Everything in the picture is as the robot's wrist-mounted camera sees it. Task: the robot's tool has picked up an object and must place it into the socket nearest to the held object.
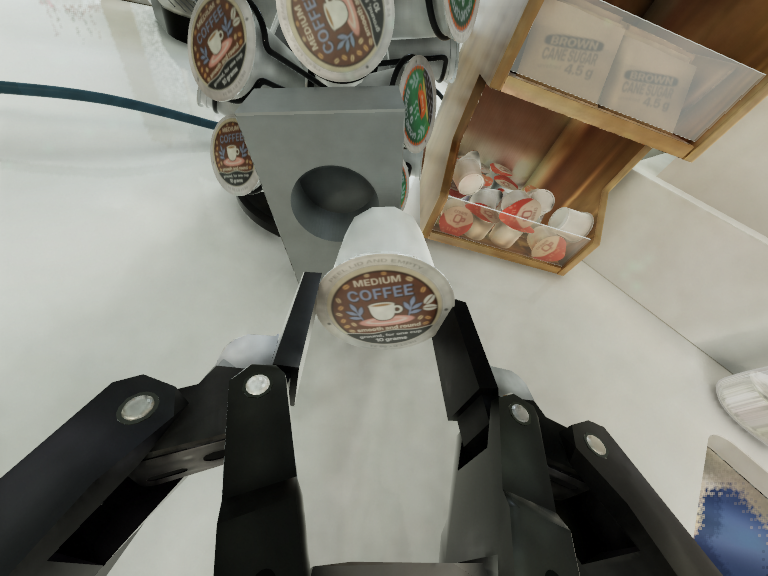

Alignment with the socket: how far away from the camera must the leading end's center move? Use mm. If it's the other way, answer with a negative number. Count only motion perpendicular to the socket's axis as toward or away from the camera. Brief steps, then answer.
Leading end at (384, 240), socket at (336, 208)
Gap along the axis ≈ 19.1 mm
Pushed straight in, it lands at (381, 217)
Its miss has a component of 7.8 px further from the camera
Scale that way ≈ 1.64 px/mm
Offset = 7.8 / 1.64 = 4.8 mm
So: -4.8
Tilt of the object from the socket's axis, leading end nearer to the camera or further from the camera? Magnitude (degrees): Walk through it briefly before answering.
If it were straight, the object would be seen about 40° from end-on
It's seen about 33° from end-on
Its rear end leans 40 - 33 = 7° nearer to the camera, so its leading end points further from the camera
So: 7° further
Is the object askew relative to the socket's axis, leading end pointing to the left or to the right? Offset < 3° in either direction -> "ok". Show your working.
Leading end at (384, 240)
30 mm back along its center line: (384, 281)
If it were straight, that would be at (388, 288)
The difference has a component of 4.6 px to the left
At about 2.43 px/mm, that's 4.6 / 2.43 = 1.9 mm
Its rear end leans asin(1.9 / 30) = 4° that way, so its leading end points to the right
So: Right
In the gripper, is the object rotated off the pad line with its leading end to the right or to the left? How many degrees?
1° right
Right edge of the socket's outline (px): (379, 209)
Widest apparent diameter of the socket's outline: 90 px
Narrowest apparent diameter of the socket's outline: 75 px
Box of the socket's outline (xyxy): [290, 165, 379, 241]
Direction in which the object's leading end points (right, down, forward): [0.00, -0.68, 0.73]
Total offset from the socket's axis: 24.2 mm
